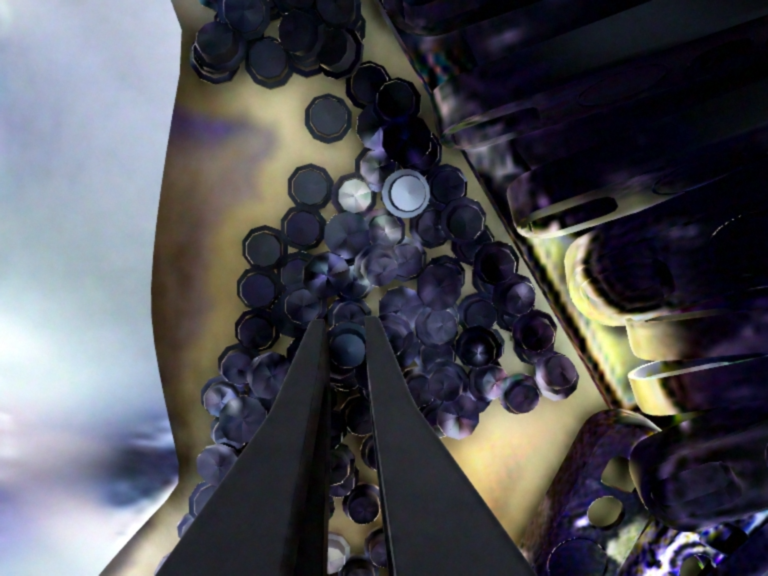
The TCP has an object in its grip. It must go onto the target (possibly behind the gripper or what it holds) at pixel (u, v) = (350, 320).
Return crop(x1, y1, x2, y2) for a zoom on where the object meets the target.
crop(280, 280, 400, 400)
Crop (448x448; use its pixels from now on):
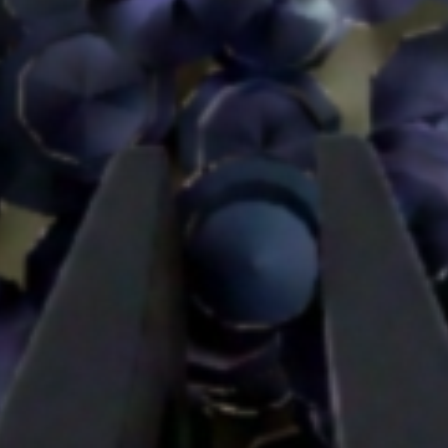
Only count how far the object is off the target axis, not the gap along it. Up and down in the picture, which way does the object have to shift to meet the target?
Up
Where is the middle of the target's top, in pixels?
(262, 151)
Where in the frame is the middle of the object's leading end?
(254, 240)
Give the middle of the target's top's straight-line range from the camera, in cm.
14.3 cm
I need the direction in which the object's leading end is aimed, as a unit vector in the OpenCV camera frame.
[-0.05, -0.22, 0.97]
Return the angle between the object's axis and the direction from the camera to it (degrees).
19 deg
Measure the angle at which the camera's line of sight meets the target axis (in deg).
14 deg
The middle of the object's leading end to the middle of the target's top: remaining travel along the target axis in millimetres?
Hard to tell from nearly end-on: about 3 to 19 mm. A look from the side would help.
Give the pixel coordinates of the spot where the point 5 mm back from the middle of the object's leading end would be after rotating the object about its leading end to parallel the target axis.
(257, 260)
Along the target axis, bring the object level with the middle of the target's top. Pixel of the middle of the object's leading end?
(250, 212)
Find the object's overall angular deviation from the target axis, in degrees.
4 deg
